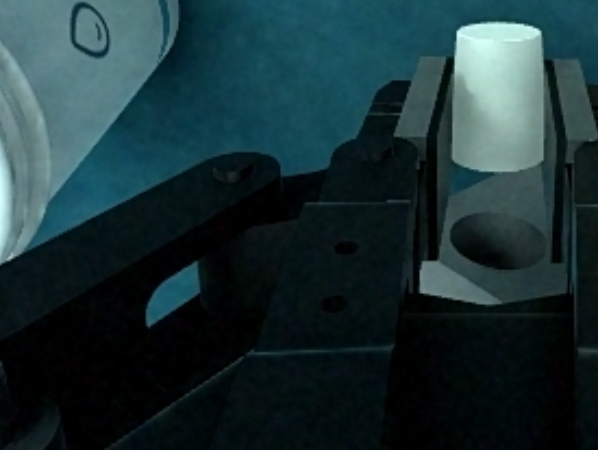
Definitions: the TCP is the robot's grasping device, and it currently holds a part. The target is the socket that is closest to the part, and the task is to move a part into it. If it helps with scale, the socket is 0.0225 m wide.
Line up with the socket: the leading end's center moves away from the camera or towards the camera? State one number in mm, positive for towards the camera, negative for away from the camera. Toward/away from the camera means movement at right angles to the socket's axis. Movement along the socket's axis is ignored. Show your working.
Leading end at [497, 153], socket at [498, 239]
Gap along the axis ≈ 30.3 mm
Pushed straight in, it lands at [474, 286]
Its miss has a component of 50.0 px towards the camera
Scale that way ≈ 2.74 px/mm
Offset = 50.0 / 2.74 = 18.2 mm
Answer: -18.2
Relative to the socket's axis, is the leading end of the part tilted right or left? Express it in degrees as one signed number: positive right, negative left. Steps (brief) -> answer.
Leading end at [497, 153]
20 mm back along its center line: [499, 53]
If it were straight, that would be at [514, 58]
The difference has a component of 16.2 px left
At about 5.33 px/mm, that's 16.2 / 5.33 = 3.0 mm
Its tail end leans asin(3.0 / 20) = 9° that way, so its leading end points right
Answer: 9
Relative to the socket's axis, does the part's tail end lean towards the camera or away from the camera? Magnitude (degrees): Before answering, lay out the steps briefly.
Leading end at [497, 153]
20 mm back along its center line: [499, 53]
If it were straight, that would be at [514, 58]
The difference has a component of 3.3 px away from the camera
At about 1.83 px/mm, that's 3.3 / 1.83 = 1.8 mm
Its tail end leans asin(1.8 / 20) = 5° that way, so its leading end points towards the camera
Answer: away, 5°
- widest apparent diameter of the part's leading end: 98 px
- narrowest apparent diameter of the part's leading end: 36 px
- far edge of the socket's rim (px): [503, 213]
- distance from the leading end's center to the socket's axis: 18.6 mm
